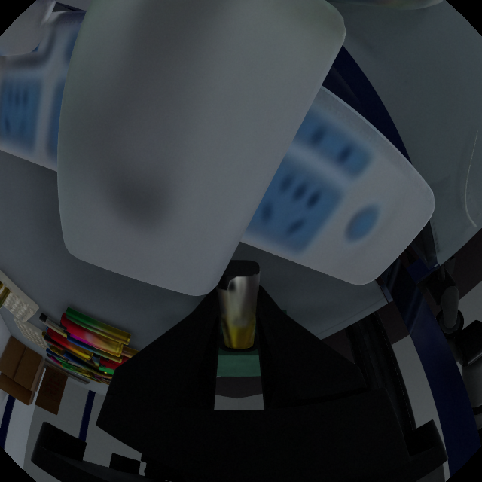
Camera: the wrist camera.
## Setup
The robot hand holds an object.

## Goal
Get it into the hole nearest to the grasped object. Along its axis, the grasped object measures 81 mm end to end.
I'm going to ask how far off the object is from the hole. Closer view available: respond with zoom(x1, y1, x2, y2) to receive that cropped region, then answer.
zoom(190, 280, 290, 380)
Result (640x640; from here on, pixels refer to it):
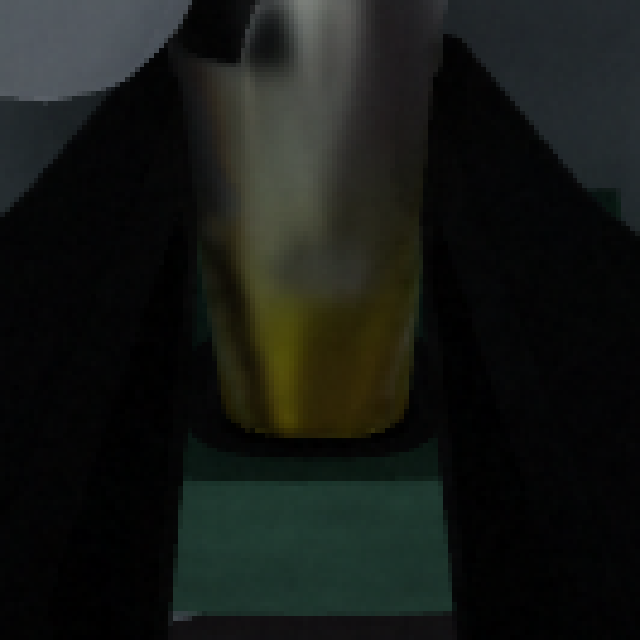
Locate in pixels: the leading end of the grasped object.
(315, 402)
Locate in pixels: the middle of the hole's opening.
(314, 391)
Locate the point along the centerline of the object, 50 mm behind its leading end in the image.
(308, 164)
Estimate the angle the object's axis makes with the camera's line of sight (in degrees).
24°
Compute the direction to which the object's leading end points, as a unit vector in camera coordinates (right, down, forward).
[0.01, 0.78, 0.62]
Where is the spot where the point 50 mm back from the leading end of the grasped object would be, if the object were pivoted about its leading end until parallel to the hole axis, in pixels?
(297, 161)
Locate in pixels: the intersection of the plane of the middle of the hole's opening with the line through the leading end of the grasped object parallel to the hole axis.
(316, 411)
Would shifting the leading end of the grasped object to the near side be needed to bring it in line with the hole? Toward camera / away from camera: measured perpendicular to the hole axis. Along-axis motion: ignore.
no
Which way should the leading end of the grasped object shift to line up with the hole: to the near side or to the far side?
far side
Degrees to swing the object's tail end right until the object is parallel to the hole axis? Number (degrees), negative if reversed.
-1
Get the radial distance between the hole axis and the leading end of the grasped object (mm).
3 mm
